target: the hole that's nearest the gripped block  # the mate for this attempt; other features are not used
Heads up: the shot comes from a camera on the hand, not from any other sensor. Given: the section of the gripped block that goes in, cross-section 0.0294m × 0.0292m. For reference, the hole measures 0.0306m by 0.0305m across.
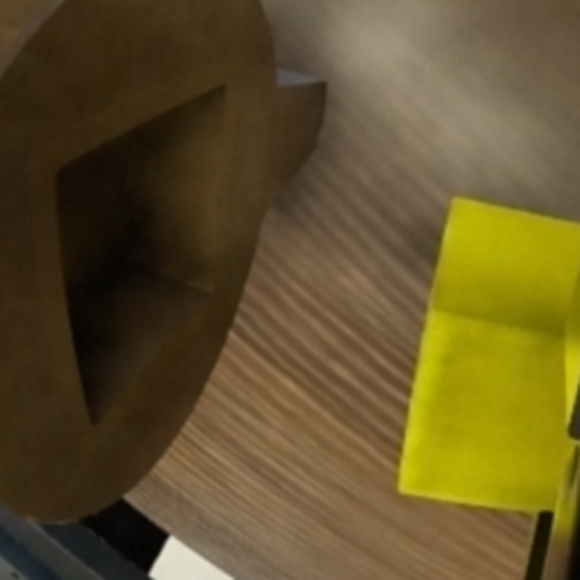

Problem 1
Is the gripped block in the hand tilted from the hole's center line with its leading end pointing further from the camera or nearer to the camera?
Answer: Nearer
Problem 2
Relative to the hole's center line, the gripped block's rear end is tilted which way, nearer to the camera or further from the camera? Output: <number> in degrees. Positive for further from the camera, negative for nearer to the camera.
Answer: 5.3
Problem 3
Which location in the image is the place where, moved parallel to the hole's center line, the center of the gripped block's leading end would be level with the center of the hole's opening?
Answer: [213, 268]
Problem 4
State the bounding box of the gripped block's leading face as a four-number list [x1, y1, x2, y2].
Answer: [394, 193, 452, 495]
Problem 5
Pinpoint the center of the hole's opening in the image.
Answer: [152, 247]
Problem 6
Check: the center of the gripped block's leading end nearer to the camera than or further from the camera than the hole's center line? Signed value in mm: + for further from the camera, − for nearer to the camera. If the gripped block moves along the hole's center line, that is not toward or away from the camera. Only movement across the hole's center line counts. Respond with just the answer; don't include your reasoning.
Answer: 18.4
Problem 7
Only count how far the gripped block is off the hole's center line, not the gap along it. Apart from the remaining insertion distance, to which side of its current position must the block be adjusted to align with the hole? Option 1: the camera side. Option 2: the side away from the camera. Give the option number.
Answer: 1
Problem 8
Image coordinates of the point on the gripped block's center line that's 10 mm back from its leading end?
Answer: [496, 354]
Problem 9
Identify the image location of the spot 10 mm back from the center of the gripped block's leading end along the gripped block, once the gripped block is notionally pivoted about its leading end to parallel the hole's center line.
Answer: [495, 360]
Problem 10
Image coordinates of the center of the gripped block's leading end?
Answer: [421, 339]
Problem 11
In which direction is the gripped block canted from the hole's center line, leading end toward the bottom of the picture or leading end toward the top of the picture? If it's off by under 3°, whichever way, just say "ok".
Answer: Down
